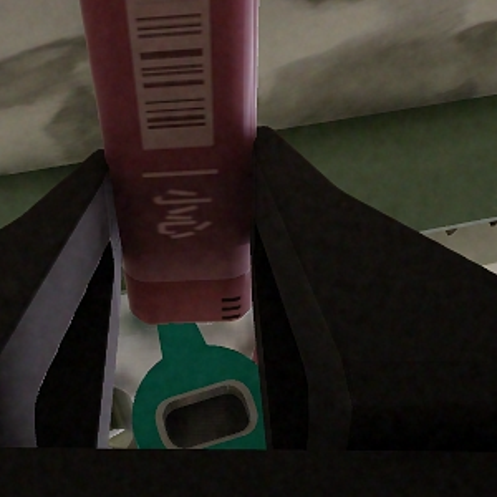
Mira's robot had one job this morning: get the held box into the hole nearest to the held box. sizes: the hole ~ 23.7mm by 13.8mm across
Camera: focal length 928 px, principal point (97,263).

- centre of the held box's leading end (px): (191,303)
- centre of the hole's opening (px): (206,416)
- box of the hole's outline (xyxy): [162, 385, 250, 448]
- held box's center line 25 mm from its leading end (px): (184,209)
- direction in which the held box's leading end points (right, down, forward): [0.12, 0.59, 0.80]
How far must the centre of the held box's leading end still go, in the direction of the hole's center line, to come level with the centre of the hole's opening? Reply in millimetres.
Can't tell exactly when looking along the axis: probably 102 to 130 mm. A look from the side would settle it.
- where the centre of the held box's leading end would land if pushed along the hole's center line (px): (205,427)
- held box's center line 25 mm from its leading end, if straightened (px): (184,249)
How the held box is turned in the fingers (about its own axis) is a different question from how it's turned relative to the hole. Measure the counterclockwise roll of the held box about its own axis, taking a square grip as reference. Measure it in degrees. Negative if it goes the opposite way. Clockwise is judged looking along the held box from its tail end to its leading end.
2
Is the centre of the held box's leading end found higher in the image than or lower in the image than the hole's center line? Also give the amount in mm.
3.0 mm lower
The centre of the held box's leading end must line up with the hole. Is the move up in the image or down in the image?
up
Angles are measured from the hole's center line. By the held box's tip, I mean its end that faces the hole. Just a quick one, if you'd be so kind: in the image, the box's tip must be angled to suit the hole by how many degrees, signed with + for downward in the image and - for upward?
-16°
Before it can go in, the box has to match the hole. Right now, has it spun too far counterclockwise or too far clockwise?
clockwise
